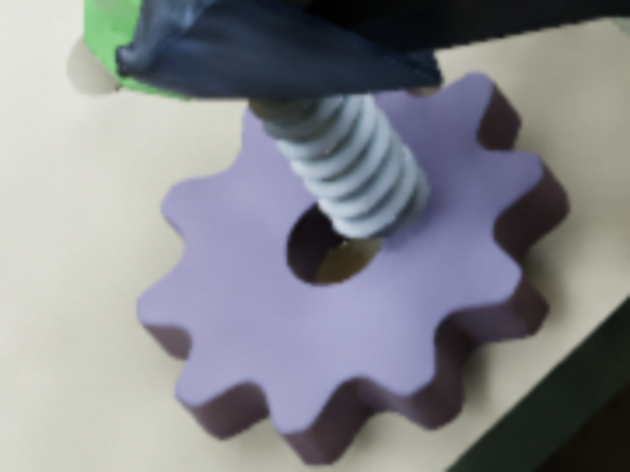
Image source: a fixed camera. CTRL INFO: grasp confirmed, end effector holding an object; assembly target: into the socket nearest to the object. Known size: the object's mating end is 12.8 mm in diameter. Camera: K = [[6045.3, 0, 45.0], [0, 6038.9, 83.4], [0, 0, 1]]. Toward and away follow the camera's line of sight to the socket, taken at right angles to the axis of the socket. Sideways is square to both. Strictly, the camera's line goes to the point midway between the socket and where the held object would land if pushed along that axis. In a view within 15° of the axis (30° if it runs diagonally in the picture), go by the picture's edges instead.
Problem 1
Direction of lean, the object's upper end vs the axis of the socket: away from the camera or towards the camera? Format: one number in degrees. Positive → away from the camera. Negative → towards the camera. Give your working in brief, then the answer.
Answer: If it were straight, the object would be seen about 42° from end-on
It's seen about 44° from end-on
Its upper end leans 44 - 42 = 2° away from the camera, so its lower end points towards the camera
Final answer: 2
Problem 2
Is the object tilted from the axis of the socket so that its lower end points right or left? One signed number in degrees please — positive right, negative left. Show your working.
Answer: Lower end at (388, 203)
10 mm back along its center line: (355, 155)
If it were straight, that would be at (353, 159)
The difference has a component of 3.5 px right
At about 8.4 px/mm, that's 3.5 / 8.4 = 0.4 mm
Its upper end leans asin(0.4 / 10) = 2° that way, so its lower end points left
Final answer: -2
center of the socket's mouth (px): (335, 238)
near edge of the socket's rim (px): (361, 270)
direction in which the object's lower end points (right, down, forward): [0.44, 0.58, 0.68]
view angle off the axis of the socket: 42 degrees
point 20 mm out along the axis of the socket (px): (263, 150)
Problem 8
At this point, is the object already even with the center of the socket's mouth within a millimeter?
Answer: yes
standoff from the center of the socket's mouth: 0.8 mm
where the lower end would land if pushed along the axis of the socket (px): (391, 206)
